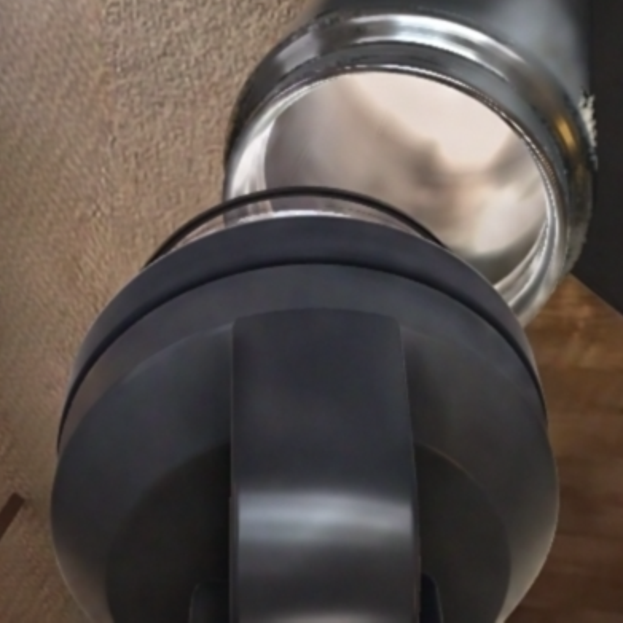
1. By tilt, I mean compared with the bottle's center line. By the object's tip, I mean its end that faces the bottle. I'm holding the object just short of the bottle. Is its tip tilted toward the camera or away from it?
Away from the camera.
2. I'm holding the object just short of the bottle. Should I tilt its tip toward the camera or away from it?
Toward the camera.
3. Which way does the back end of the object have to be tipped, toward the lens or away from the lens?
Away from the lens
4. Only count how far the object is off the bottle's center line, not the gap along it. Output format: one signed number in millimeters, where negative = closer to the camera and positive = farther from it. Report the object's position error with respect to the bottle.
11
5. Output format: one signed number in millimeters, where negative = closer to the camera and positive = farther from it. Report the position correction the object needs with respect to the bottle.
-11
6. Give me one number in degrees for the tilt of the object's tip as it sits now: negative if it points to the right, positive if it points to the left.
+14°
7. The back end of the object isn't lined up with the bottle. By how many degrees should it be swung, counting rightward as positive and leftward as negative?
-14°
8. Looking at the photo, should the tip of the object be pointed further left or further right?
It should be pointed further right.
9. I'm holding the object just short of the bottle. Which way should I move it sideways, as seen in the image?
Right.
